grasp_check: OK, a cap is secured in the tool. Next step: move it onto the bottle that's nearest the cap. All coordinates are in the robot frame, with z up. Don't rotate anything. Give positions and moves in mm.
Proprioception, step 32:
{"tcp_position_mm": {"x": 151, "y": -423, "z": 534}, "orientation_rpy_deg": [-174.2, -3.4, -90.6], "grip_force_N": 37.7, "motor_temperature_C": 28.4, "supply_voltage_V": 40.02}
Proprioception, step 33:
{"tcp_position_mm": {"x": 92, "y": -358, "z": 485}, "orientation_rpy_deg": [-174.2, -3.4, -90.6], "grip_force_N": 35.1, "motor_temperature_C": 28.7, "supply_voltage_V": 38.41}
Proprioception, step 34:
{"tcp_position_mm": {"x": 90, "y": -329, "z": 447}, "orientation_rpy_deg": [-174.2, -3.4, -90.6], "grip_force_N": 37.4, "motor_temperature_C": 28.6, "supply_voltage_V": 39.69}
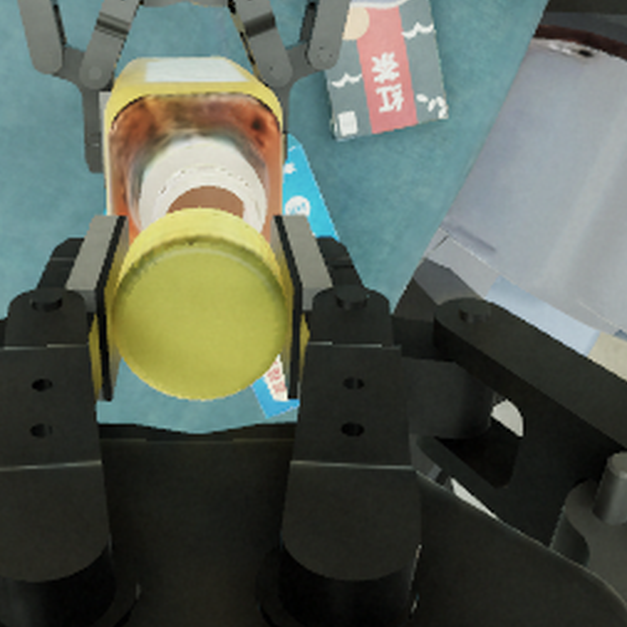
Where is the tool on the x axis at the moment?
90
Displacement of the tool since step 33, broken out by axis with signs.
{"x": -2, "y": 29, "z": -38}
